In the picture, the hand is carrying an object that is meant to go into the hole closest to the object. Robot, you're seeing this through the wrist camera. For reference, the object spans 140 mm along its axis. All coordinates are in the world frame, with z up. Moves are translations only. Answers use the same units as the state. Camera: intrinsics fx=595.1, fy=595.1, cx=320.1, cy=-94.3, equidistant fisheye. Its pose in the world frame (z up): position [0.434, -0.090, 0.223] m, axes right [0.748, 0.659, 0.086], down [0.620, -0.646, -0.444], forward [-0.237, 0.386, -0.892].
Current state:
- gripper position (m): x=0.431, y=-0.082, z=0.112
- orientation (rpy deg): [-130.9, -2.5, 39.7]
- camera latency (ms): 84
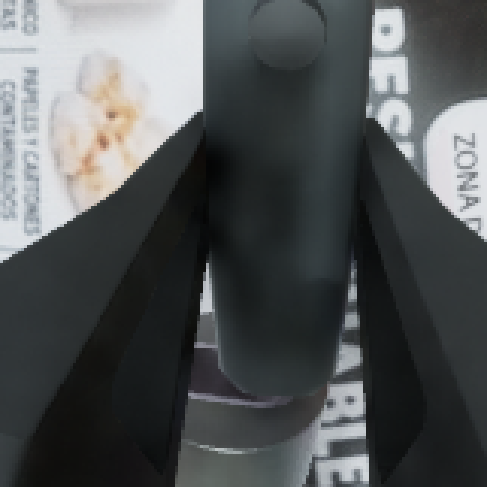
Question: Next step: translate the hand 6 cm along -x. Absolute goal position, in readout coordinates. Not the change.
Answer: x=0.371, y=-0.082, z=0.112
